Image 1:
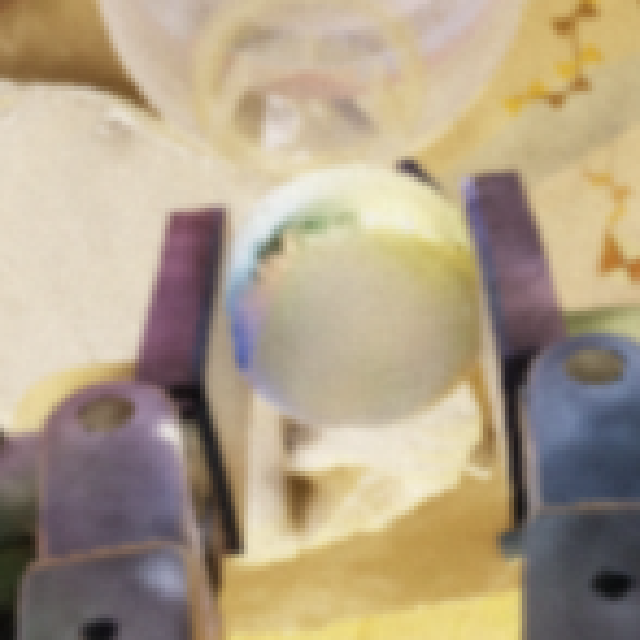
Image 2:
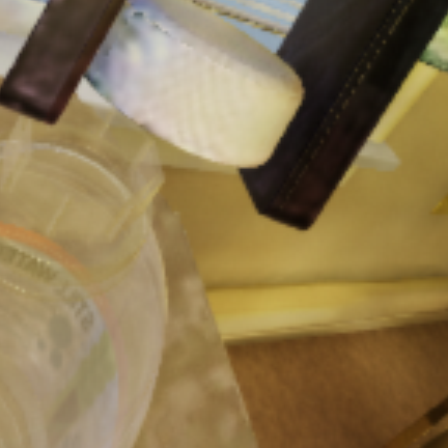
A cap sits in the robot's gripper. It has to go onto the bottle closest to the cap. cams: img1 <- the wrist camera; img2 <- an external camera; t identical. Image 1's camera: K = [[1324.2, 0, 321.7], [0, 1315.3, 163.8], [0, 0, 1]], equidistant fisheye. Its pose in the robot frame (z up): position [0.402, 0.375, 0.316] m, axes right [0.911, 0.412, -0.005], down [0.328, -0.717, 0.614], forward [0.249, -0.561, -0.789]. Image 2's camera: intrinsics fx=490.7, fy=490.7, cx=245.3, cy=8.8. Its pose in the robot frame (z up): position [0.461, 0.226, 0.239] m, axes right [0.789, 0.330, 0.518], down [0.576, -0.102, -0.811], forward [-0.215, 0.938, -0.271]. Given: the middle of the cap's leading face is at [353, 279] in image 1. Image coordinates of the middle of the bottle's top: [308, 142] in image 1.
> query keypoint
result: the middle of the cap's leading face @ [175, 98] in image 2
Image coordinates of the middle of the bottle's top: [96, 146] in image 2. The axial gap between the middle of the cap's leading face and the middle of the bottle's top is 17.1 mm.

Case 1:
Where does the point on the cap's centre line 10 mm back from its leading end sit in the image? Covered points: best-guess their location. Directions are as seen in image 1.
[356, 328]
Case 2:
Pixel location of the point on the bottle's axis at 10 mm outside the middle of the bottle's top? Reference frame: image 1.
[307, 195]
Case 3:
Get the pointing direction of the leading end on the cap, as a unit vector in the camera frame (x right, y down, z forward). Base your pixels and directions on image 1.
[0.00, -0.45, 0.89]
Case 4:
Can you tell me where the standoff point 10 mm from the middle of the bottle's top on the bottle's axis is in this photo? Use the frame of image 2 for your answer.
[125, 96]
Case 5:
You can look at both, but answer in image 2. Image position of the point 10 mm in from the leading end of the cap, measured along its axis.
[212, 34]
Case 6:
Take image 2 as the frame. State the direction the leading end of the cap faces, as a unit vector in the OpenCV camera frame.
[-0.51, 0.86, 0.08]
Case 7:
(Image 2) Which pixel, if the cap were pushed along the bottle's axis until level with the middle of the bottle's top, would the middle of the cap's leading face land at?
[117, 189]
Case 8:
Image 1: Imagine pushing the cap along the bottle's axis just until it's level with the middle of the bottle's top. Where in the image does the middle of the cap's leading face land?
[352, 185]
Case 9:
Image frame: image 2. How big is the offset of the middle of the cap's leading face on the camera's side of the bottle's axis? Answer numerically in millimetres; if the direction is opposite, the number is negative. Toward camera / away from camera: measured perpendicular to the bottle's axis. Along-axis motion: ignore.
+5.8
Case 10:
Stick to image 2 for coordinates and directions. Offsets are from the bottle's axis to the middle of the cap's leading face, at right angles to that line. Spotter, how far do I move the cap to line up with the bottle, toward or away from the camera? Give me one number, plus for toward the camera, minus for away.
-5.8 mm
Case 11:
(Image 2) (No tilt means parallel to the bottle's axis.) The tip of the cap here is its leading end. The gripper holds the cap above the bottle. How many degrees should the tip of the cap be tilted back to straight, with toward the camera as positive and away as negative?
-11°
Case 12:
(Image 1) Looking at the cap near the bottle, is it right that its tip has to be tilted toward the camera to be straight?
Yes
